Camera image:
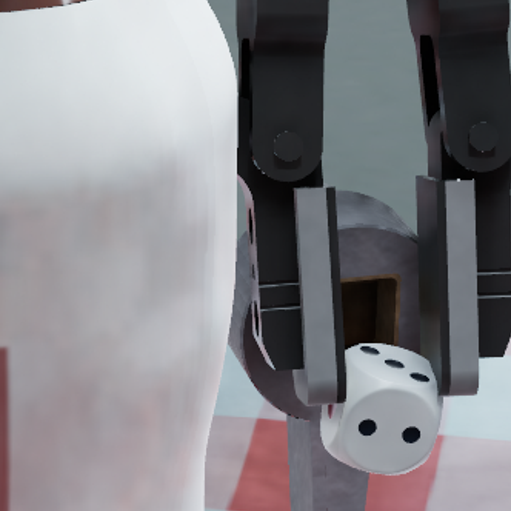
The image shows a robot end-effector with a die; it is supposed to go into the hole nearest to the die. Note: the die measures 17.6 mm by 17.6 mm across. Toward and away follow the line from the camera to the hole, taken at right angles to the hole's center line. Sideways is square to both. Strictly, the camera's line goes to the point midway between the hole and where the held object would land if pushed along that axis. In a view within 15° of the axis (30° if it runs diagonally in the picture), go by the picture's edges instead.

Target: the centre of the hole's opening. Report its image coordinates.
[347, 326]
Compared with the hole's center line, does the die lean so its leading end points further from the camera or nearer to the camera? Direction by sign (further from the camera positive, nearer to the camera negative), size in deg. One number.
6
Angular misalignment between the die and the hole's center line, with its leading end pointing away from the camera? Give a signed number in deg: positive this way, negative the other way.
6
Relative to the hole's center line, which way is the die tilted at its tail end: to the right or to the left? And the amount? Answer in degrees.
7 degrees left
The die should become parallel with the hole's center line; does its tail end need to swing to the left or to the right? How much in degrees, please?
7 degrees right
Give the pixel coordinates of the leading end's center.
[374, 386]
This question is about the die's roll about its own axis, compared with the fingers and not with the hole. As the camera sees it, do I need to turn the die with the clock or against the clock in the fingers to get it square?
against
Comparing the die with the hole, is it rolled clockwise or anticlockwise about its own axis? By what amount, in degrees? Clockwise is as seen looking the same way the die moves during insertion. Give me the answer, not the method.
13 degrees clockwise
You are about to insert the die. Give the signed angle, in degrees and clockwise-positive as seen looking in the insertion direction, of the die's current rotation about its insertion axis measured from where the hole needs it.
+13°
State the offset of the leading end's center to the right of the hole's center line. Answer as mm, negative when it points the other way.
-2.3
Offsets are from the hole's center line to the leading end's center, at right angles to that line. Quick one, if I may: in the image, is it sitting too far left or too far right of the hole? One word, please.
left
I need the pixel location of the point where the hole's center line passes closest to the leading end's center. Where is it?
[388, 383]
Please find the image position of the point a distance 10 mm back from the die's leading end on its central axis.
[382, 411]
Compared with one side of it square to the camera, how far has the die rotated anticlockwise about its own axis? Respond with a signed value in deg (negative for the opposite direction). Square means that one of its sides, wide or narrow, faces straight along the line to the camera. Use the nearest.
-32
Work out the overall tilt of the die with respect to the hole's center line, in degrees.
10
